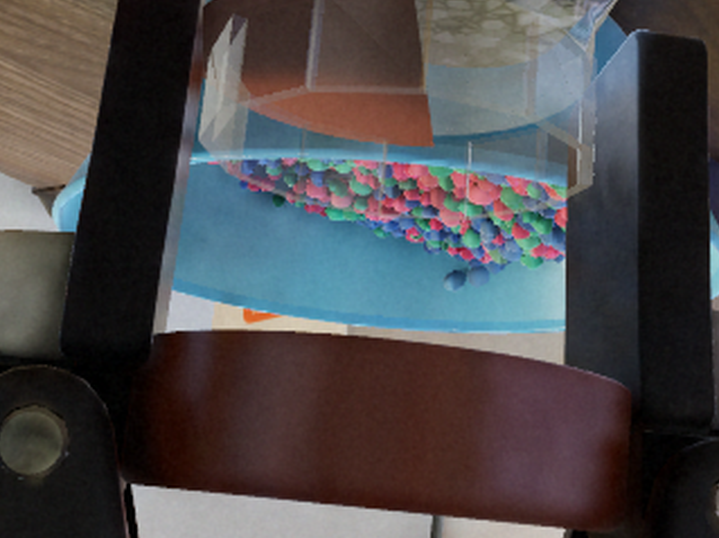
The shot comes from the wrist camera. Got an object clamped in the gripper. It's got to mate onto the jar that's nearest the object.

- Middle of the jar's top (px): [398, 162]
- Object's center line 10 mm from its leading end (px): [370, 482]
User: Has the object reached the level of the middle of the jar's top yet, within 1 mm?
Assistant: No
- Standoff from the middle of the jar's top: 21.3 mm
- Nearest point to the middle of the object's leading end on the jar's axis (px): [380, 377]
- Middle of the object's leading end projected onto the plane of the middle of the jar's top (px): [400, 151]
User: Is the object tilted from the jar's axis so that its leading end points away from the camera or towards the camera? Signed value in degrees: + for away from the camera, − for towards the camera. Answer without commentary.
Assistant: -2
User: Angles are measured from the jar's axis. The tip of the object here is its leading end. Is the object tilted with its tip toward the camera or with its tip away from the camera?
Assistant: It's tilted 2° with its tip toward the camera.
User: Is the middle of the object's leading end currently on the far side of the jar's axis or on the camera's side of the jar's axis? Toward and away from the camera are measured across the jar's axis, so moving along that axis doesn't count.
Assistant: Camera's side
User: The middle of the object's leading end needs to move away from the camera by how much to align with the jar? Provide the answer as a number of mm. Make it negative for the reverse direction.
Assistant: 3.4
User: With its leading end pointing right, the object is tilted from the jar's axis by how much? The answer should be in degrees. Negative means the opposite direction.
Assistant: 1
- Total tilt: 2 deg
